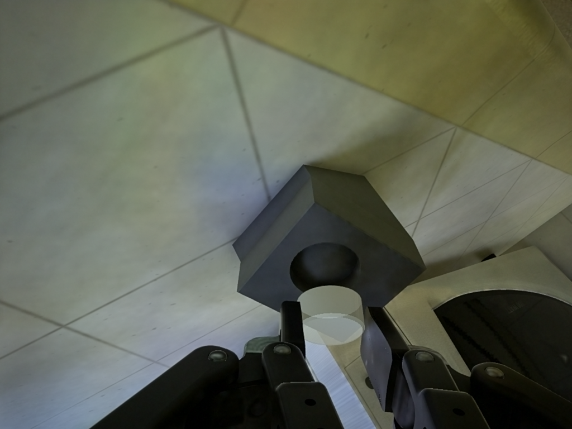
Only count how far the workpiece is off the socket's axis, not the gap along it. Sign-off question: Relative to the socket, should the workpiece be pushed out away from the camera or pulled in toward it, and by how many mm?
In toward the camera, 11.1 mm

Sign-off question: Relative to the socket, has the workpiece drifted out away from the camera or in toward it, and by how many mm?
Out away from the camera, 11.1 mm

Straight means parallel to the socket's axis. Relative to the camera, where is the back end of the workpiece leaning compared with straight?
Away from the camera

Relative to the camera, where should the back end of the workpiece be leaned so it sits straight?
Toward the camera

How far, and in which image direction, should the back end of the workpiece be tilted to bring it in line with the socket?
4° to the right

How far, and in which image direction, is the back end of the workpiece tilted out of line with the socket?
4° to the left

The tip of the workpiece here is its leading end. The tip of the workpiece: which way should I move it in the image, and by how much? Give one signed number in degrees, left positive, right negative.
4°
